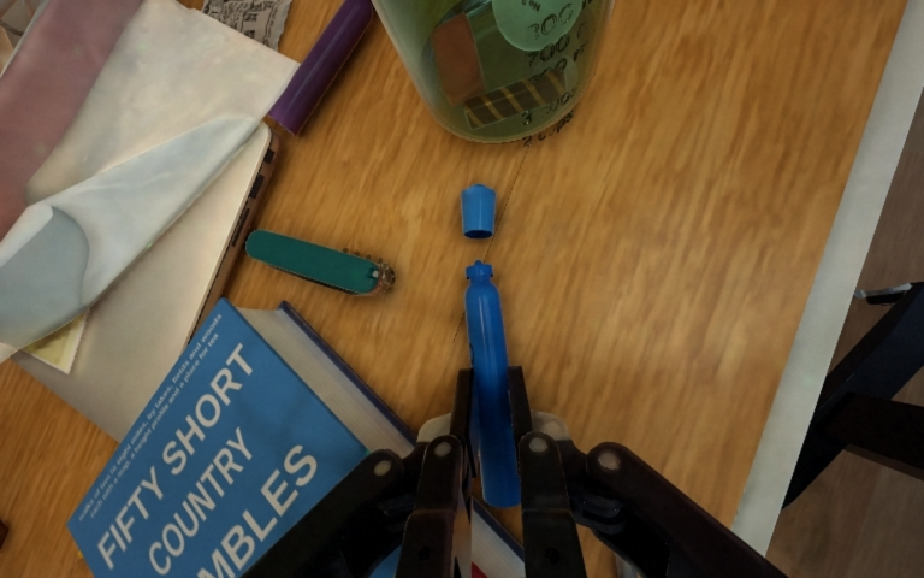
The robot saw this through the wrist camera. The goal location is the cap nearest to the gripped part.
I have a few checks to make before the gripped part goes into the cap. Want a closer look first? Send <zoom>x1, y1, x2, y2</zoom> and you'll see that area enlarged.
<zoom>350, 150, 560, 360</zoom>
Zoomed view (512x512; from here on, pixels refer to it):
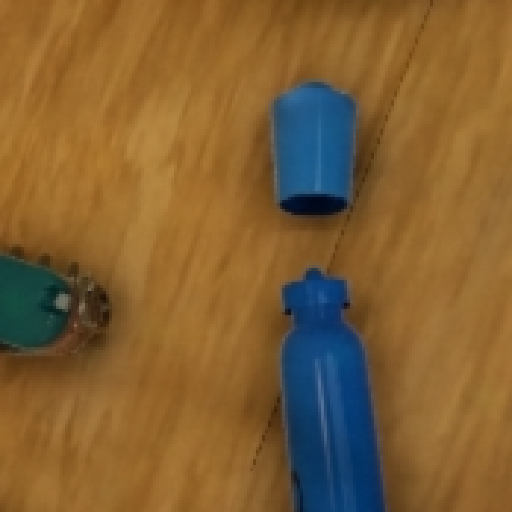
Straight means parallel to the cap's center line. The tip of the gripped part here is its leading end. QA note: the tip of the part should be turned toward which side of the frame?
Right
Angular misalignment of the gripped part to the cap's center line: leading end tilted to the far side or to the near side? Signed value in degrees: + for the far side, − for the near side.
-1
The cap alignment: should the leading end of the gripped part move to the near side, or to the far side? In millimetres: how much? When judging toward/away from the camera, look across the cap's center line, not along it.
8 mm to the far side
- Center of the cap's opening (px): [313, 205]
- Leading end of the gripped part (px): [312, 267]
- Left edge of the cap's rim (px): [279, 205]
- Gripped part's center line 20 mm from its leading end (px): [324, 369]
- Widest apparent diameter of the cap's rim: 68 px
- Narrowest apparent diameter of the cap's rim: 21 px
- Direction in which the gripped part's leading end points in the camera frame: [-0.11, -0.99, 0.11]
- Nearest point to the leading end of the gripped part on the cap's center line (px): [313, 275]
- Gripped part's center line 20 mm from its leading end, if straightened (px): [312, 369]
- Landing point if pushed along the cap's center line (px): [312, 193]
